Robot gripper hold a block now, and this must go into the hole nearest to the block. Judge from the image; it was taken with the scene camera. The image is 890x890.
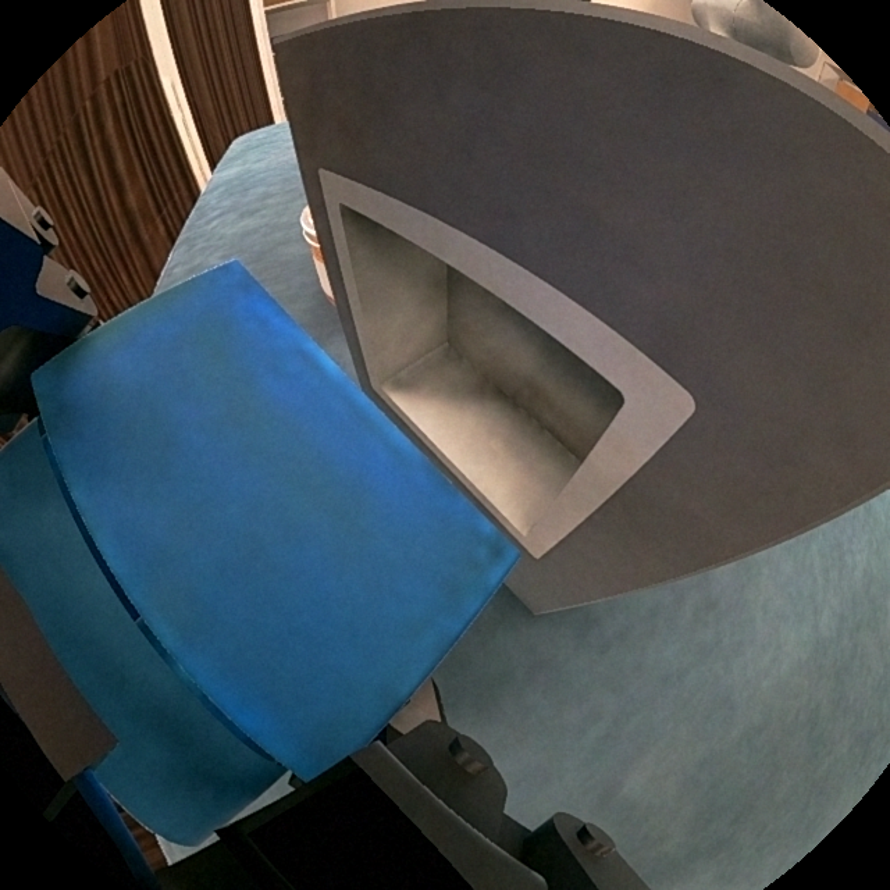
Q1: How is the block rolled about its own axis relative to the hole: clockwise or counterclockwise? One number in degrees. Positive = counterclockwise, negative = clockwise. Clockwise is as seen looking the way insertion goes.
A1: -16
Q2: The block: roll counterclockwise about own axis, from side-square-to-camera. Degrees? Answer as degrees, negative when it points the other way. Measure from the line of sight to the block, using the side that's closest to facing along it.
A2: 13
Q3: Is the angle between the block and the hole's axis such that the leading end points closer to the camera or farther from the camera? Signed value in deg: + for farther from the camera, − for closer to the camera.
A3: 18
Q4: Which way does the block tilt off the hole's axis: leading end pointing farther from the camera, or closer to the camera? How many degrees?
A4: Farther, 18°
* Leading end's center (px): [326, 471]
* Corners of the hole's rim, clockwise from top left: [338, 201], [628, 397], [525, 537], [380, 387]
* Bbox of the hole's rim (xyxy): [338, 201, 628, 537]
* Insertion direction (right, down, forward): [0.76, -0.58, 0.30]
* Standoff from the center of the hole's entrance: 31.1 mm
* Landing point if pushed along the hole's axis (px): [444, 386]
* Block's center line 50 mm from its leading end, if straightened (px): [153, 608]
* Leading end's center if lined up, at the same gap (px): [327, 473]
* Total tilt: 18°
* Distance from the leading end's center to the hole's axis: 0.6 mm
